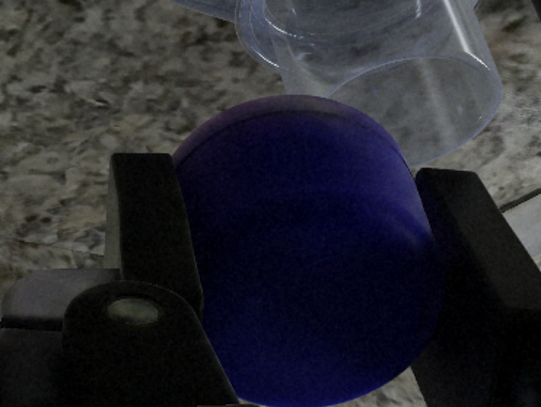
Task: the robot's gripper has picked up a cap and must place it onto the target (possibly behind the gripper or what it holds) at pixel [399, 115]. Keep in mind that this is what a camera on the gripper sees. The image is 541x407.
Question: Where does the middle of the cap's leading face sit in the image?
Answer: (283, 205)
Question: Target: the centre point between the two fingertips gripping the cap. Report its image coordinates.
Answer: (280, 235)
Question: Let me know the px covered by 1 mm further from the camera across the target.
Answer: 4.6
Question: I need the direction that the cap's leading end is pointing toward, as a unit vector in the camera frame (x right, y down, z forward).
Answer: [0.03, -0.49, 0.87]
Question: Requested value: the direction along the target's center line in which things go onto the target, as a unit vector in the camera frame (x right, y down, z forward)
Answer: [-0.11, -0.79, 0.60]
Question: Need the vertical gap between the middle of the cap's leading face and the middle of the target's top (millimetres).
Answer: 9.1
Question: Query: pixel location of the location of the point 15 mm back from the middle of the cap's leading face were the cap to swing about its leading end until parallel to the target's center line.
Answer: (311, 314)
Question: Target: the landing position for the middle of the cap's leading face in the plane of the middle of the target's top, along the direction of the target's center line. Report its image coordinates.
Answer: (267, 145)
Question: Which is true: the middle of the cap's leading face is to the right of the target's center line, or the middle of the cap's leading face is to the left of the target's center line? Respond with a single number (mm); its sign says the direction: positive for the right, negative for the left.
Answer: -16.5
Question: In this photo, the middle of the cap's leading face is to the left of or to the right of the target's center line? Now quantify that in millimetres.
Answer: 16.5 mm left
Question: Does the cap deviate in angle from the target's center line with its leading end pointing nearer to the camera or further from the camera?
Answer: Further
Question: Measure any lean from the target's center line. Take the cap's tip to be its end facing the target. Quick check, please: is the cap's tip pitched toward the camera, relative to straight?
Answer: No
